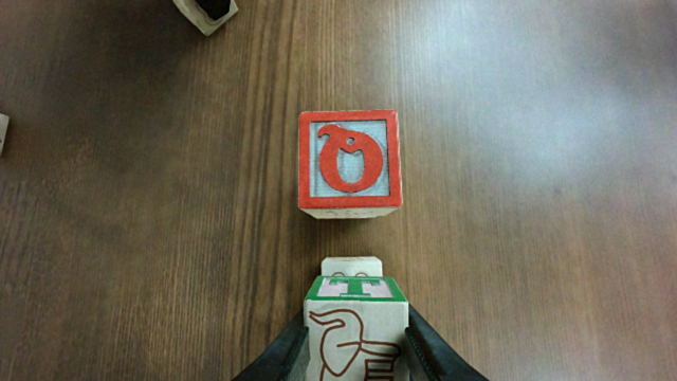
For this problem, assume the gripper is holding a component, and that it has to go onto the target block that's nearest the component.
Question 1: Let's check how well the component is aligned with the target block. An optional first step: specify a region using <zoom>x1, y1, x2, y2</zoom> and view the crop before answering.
<zoom>270, 221, 430, 381</zoom>
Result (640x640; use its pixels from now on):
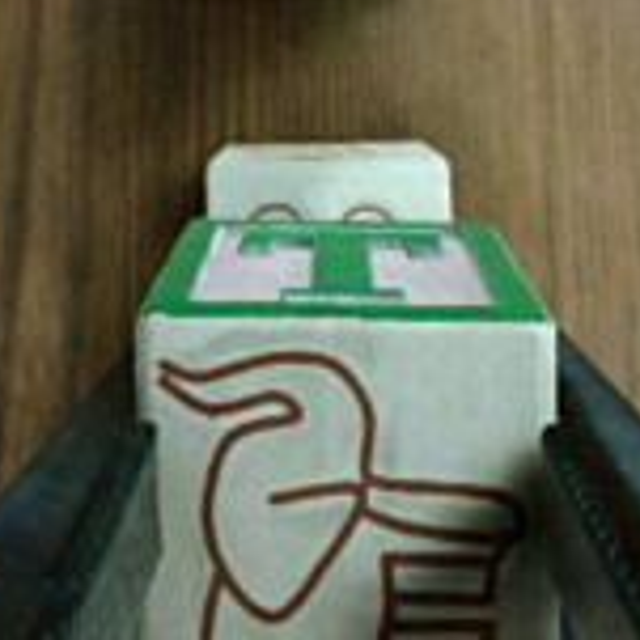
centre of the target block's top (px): (330, 290)
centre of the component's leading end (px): (339, 377)
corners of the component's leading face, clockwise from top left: (189, 215), (492, 221), (496, 546), (185, 536)
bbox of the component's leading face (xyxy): [185, 215, 496, 546]
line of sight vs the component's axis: 20°
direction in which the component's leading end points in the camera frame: [0.05, 0.09, 0.99]
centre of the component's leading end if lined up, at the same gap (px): (335, 346)
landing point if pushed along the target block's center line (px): (333, 315)
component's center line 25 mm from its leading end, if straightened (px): (348, 478)
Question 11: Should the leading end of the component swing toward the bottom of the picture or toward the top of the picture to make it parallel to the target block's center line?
down
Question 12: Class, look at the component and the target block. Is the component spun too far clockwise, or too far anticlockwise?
clockwise
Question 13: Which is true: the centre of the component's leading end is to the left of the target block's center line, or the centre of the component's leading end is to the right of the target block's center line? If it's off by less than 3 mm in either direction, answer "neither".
neither
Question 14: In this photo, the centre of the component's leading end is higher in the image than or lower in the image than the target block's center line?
lower
